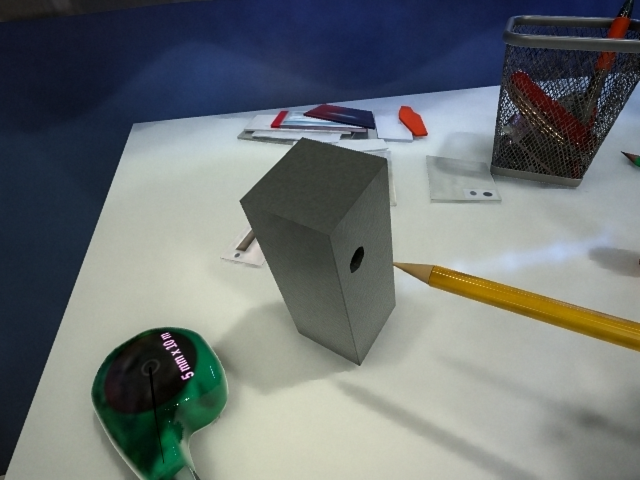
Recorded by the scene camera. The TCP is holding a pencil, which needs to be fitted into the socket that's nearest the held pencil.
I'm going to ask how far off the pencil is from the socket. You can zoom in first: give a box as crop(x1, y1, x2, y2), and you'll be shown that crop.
crop(340, 150, 500, 310)
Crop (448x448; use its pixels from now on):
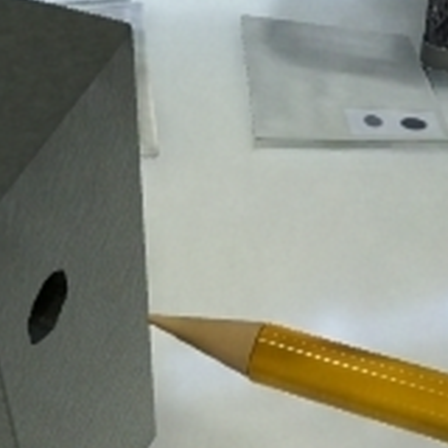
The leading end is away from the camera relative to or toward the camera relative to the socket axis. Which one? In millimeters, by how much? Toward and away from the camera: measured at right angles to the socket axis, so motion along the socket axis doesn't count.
Away, 0.3 mm
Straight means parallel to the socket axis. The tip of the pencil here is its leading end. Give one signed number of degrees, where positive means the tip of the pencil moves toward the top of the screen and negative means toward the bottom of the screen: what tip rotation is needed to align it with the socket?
4
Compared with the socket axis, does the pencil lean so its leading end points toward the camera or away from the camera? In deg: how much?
Toward, 1°
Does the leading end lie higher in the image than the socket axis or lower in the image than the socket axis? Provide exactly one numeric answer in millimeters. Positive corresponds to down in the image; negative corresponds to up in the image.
-3.4
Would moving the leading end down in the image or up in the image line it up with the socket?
Down
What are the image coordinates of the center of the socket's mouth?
(47, 307)
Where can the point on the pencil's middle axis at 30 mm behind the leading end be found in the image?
(399, 393)
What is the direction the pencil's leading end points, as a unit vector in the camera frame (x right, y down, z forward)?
[-0.85, -0.25, 0.46]
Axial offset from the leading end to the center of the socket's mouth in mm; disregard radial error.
12.7 mm
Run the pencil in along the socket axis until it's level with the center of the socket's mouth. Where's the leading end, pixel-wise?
(58, 283)
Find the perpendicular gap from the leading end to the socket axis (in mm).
3.4 mm
